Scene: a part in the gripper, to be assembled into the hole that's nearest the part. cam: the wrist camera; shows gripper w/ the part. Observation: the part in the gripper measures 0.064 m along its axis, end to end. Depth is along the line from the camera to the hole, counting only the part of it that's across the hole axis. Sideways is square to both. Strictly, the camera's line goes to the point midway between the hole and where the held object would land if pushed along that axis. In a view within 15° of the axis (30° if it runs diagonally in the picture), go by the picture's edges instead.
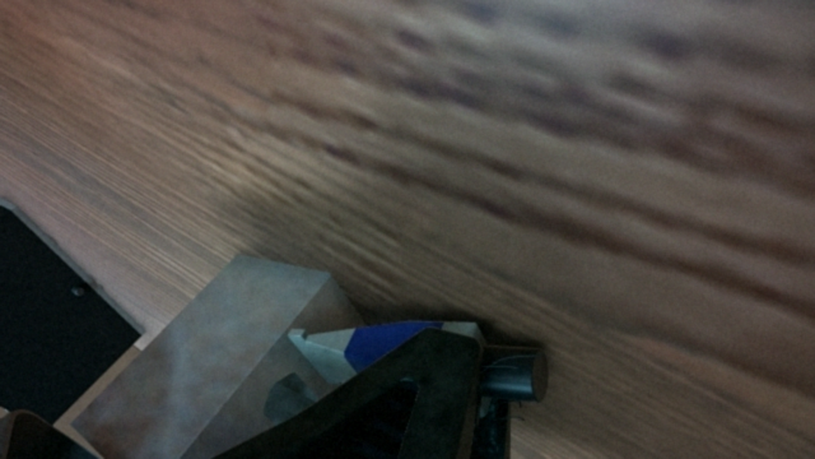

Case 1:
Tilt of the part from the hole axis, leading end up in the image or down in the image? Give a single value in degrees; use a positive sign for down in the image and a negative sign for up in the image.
+12
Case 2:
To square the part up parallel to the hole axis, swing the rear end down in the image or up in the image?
down
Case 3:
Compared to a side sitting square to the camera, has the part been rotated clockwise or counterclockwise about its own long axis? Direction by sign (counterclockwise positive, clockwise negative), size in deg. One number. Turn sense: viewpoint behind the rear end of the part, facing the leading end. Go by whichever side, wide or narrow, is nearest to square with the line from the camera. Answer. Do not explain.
-32
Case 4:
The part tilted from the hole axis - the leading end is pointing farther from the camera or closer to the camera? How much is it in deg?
4° closer
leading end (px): (310, 357)
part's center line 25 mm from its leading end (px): (385, 363)
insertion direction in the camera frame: [-0.75, -0.08, 0.65]
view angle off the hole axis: 43°
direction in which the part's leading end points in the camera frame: [-0.85, 0.07, 0.53]
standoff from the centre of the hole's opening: 2.3 mm
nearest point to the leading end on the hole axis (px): (301, 412)
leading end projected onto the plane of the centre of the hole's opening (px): (304, 354)
